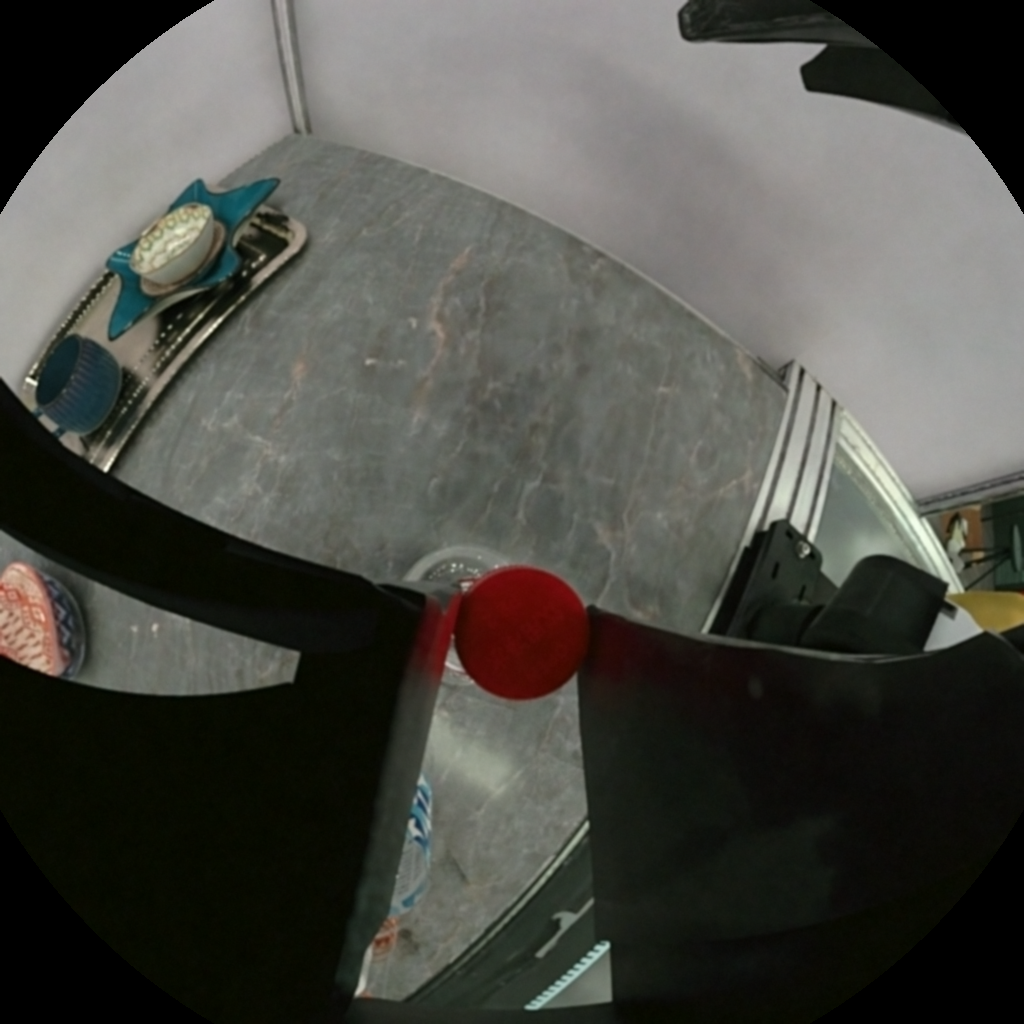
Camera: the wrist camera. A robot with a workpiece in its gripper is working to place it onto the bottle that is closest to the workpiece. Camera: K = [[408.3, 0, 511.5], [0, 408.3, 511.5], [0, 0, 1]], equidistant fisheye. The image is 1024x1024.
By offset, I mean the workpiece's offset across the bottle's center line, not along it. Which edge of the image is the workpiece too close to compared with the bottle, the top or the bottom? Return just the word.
top
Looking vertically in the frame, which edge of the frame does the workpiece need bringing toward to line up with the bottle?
The bottom edge
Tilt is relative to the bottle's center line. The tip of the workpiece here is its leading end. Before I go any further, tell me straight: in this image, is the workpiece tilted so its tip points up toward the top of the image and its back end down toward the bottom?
Yes
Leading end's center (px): [517, 628]
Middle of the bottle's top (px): [477, 635]
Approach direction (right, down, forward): [-0.15, 0.17, 0.97]
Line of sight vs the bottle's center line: 8°
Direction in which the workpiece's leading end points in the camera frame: [-0.11, 0.12, 0.99]
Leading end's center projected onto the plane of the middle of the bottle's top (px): [511, 624]
